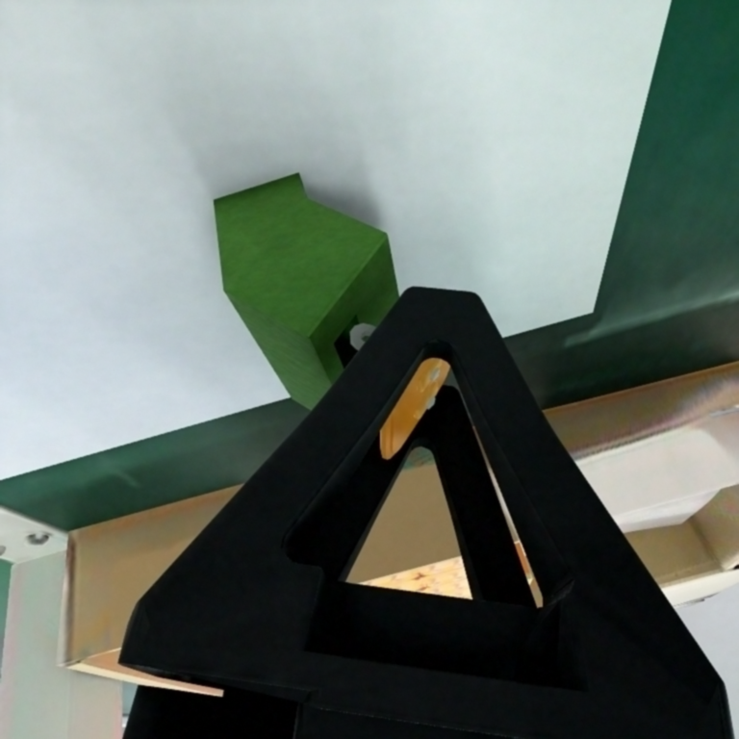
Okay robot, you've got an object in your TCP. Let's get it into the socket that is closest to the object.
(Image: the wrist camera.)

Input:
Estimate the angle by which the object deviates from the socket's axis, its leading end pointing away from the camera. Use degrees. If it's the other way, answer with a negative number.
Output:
-4

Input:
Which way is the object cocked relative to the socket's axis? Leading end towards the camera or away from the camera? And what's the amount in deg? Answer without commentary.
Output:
4° towards

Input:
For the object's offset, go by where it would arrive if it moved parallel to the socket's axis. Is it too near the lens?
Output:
Yes

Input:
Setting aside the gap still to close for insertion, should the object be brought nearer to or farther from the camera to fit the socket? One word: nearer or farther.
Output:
farther

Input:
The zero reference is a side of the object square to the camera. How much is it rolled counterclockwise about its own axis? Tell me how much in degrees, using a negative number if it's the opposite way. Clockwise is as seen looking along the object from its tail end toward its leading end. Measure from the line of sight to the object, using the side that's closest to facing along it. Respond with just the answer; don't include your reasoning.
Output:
-28

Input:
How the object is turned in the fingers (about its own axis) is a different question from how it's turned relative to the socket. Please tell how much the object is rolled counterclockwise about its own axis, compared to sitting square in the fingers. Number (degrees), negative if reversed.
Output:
1

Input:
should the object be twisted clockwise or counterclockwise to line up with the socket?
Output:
counterclockwise

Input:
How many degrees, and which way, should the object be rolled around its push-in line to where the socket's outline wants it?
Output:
8° counterclockwise.
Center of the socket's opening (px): (351, 346)
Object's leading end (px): (353, 347)
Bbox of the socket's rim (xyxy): [333, 313, 367, 377]
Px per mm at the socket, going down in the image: 4.1
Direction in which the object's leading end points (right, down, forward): [-0.84, -0.45, 0.30]
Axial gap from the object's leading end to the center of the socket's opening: 4.8 mm
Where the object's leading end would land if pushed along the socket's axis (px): (336, 337)
